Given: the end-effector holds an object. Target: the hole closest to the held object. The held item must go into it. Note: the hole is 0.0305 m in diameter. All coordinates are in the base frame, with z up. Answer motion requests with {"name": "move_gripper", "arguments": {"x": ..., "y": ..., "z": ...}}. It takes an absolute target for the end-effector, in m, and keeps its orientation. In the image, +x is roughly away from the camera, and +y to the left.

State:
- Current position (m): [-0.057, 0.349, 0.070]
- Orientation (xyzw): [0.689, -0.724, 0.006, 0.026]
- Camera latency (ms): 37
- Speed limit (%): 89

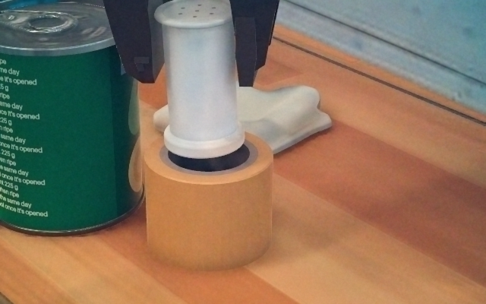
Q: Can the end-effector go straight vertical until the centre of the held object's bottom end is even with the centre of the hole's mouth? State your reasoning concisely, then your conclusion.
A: Now at [-0.057, 0.349, 0.070]
Move by [0.000, 0.000, -0.005]
x: -0.057 + 0.000 = -0.057
y: 0.349 + 0.000 = 0.349
z: 0.070 - 0.005 = 0.065
=> {"name": "move_gripper", "arguments": {"x": -0.057, "y": 0.349, "z": 0.065}}
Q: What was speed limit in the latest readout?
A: 89%
